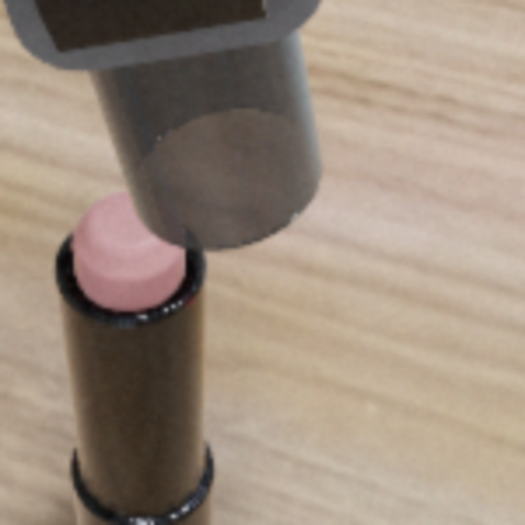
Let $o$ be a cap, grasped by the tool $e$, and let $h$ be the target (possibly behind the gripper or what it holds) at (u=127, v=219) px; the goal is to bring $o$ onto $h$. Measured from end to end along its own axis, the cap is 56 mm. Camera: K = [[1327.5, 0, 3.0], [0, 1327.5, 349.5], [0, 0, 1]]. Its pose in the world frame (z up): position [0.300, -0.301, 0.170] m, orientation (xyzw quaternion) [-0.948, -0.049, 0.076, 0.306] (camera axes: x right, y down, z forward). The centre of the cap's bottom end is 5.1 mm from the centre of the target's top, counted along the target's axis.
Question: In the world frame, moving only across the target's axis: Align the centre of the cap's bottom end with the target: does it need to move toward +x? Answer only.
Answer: no

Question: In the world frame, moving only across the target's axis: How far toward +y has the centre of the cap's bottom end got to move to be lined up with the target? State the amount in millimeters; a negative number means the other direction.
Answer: -1

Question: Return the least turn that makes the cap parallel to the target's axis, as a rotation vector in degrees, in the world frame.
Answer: [-1, 11, 0]

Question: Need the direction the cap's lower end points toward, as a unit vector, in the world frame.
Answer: [0.19, 0.02, -0.98]

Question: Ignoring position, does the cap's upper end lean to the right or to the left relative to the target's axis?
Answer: left

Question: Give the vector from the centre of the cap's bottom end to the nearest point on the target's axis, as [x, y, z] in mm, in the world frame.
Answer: [-9.6, -1.3, 0.0]

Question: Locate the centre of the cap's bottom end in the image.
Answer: [225, 177]

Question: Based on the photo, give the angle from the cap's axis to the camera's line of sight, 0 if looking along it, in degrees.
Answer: 44

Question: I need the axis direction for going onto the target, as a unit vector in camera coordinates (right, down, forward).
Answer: [0.11, 0.59, 0.80]

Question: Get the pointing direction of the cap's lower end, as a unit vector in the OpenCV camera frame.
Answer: [0.30, 0.57, 0.76]

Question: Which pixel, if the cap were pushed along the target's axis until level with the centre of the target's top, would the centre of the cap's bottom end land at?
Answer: [224, 212]

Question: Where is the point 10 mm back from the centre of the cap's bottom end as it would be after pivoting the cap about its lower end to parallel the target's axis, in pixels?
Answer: [227, 100]

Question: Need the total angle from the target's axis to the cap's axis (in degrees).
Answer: 11
